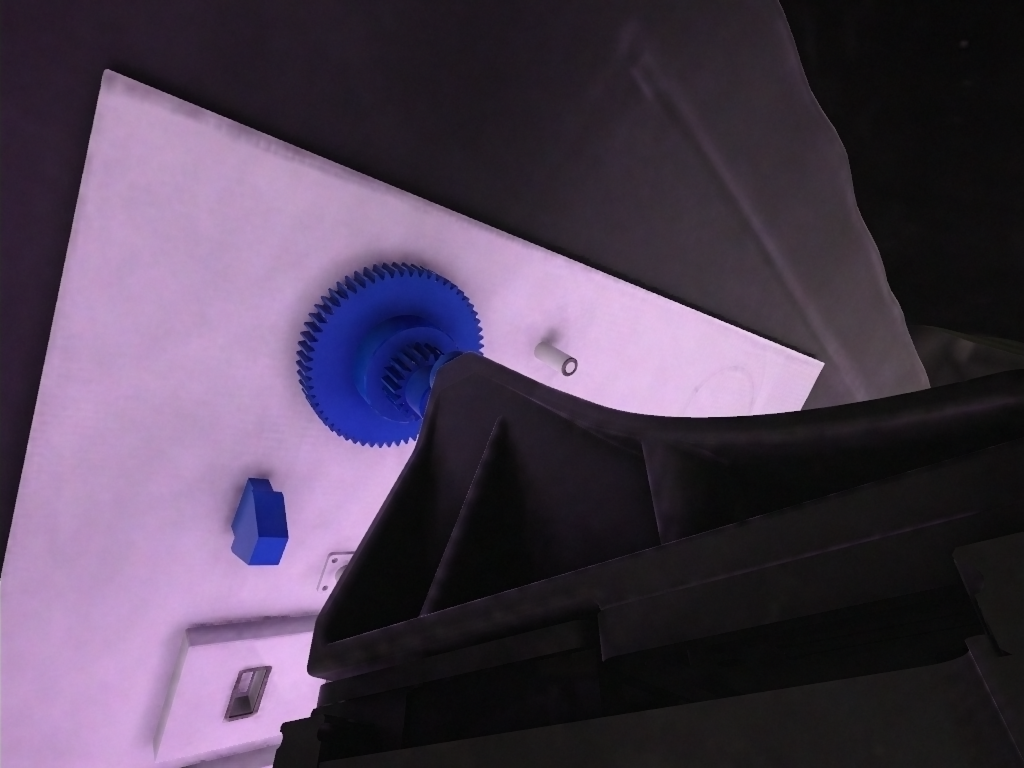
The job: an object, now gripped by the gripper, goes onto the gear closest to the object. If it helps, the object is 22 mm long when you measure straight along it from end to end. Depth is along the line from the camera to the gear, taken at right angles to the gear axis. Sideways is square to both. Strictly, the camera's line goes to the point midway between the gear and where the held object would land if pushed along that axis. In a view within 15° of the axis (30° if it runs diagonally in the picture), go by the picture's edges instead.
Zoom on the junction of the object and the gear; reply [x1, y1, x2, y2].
[330, 270, 520, 460]
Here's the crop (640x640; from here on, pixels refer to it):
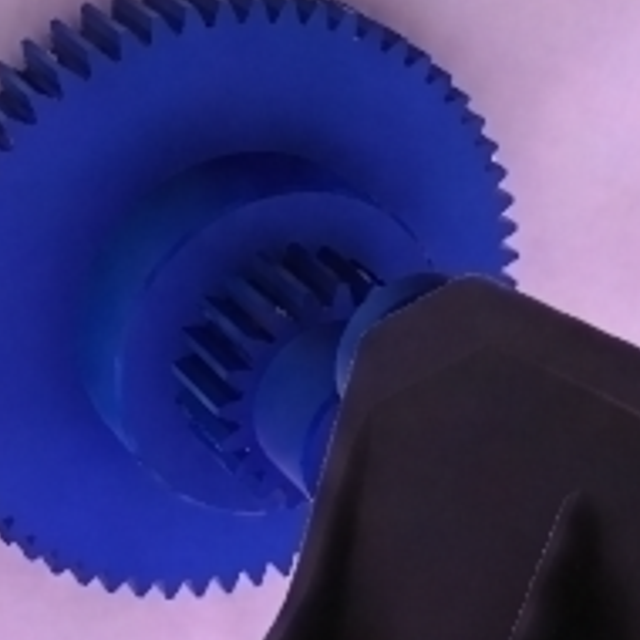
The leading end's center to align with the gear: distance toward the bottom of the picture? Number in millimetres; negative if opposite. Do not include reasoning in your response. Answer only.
7.4
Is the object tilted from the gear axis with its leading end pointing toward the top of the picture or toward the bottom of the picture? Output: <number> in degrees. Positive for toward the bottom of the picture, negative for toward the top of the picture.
0
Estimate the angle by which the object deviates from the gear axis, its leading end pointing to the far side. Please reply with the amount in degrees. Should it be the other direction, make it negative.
4
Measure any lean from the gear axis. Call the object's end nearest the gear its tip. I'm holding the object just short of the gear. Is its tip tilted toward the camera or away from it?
Away from the camera.
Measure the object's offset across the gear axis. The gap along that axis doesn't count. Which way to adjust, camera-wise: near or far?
Far.
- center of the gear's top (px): [386, 446]
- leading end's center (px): [414, 354]
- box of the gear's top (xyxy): [304, 364, 464, 527]
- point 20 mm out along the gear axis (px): [504, 553]
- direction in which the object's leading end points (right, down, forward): [-0.51, -0.35, 0.78]
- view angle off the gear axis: 38°
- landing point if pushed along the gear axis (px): [401, 343]
